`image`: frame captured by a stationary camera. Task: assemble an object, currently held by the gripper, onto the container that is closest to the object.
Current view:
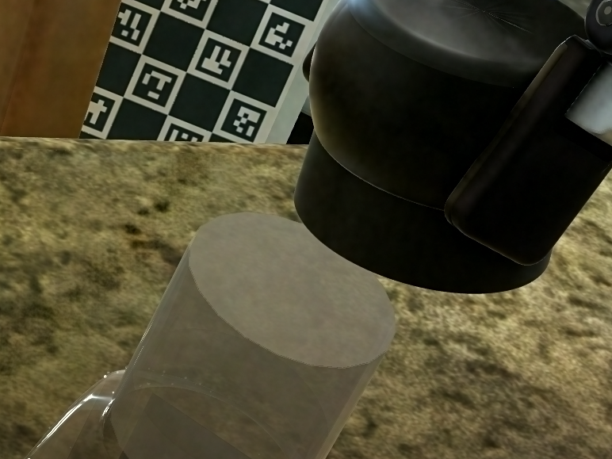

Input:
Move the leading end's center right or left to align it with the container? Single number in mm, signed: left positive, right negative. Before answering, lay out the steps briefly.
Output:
Leading end at x=421, y=225, container at x=293, y=287
Gap along the axis ≈ 23.7 mm
Pushed straight on, it lands at x=368, y=319
Its miss has a component of 81.4 px right
Scale that way ≈ 5.39 px/mm
Offset = 81.4 / 5.39 = 15.1 mm
=> 15.1

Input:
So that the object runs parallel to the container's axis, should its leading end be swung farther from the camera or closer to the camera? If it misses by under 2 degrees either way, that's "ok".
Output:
Farther

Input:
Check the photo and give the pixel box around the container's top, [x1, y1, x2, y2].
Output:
[189, 211, 395, 367]

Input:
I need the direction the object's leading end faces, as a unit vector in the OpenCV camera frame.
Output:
[-0.21, 0.87, 0.45]

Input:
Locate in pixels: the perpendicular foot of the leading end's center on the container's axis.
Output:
x=344, y=192

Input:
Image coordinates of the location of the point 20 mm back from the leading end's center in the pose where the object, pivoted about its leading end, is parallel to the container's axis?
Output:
x=468, y=142
